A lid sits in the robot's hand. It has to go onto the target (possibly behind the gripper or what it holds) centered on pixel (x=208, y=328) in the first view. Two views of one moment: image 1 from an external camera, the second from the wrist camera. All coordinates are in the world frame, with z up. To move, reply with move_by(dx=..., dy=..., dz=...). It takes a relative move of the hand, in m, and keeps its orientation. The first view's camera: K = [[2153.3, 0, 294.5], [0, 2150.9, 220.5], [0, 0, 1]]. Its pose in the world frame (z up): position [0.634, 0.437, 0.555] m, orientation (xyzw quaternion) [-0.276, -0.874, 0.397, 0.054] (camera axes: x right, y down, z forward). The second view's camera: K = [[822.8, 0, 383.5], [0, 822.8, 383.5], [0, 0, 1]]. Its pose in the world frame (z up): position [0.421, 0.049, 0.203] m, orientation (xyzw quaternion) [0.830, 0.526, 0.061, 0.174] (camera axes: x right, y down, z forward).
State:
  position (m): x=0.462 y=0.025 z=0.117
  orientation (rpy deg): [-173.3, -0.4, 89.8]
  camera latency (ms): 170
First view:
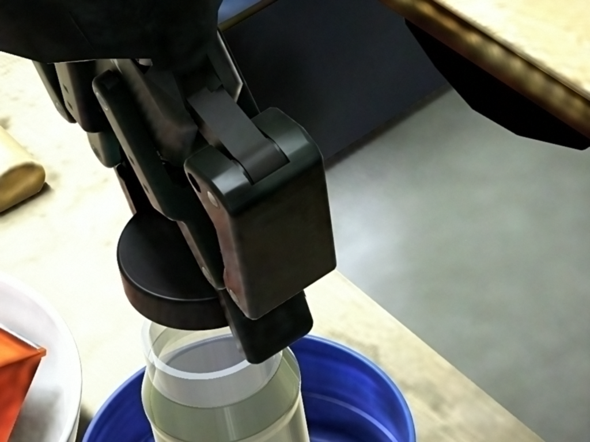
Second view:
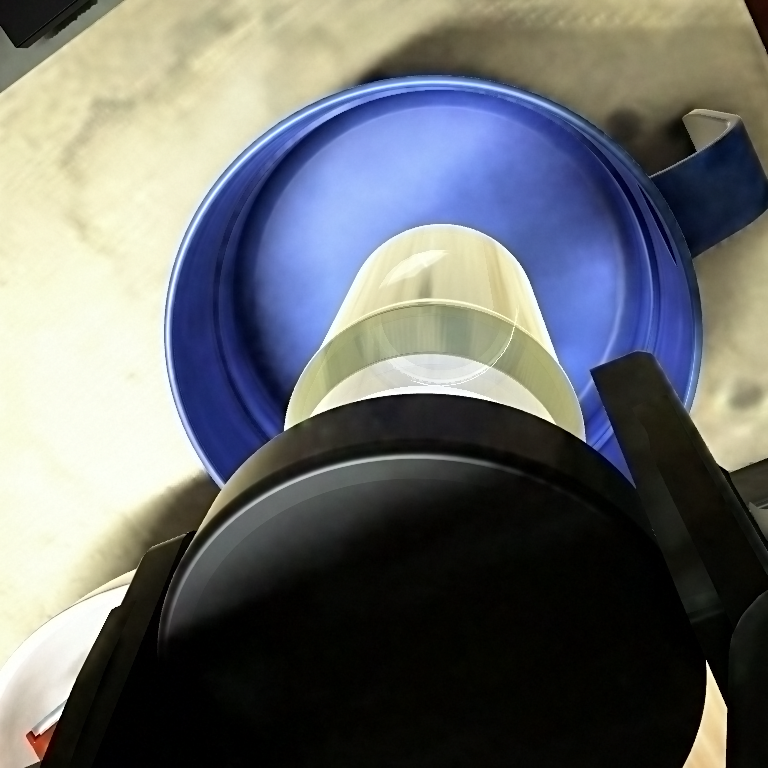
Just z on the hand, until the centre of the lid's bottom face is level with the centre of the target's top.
move_by(dx=0.000, dy=0.000, dz=-0.025)
